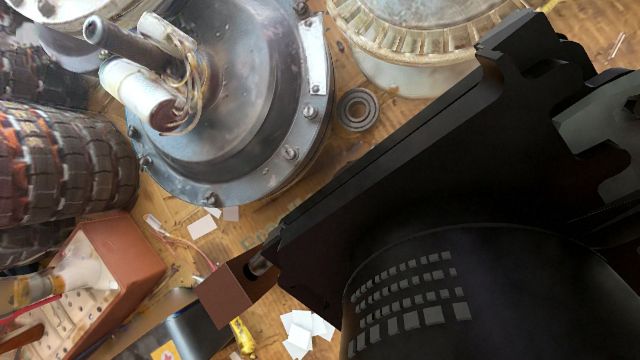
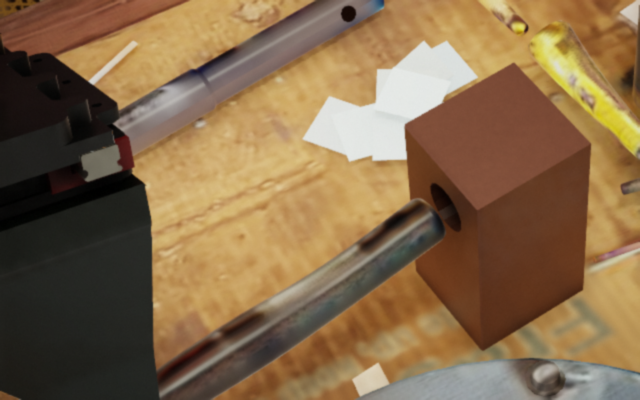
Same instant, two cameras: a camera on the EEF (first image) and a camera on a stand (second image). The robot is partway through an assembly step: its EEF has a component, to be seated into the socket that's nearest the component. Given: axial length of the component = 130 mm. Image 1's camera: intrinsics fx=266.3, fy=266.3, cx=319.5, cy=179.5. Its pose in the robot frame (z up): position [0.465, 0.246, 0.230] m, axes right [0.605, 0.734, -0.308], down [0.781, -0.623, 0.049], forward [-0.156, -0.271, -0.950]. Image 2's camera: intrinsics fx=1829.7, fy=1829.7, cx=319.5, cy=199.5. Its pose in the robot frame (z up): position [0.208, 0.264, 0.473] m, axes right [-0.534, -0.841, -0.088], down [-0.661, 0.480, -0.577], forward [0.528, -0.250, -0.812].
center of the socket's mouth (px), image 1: (250, 271)
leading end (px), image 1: (254, 269)
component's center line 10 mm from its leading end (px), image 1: (262, 261)
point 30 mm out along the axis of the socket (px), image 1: (278, 250)
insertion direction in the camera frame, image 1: [-0.73, 0.62, 0.27]
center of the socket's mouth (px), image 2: (445, 207)
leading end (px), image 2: (435, 215)
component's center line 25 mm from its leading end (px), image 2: (363, 263)
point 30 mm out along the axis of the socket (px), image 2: (355, 260)
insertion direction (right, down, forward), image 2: [0.84, -0.48, 0.25]
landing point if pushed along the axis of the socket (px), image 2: (445, 208)
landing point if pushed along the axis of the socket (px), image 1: (251, 271)

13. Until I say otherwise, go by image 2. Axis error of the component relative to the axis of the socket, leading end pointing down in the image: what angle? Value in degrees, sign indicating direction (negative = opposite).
-3

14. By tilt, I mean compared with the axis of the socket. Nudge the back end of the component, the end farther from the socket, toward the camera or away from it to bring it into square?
Away from it

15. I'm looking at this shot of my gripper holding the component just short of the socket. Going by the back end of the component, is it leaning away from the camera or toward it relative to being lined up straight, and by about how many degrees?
Toward the camera, 2°

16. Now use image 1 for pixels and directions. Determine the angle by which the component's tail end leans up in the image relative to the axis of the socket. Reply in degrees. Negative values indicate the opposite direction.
4

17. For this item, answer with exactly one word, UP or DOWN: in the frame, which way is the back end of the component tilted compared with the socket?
UP
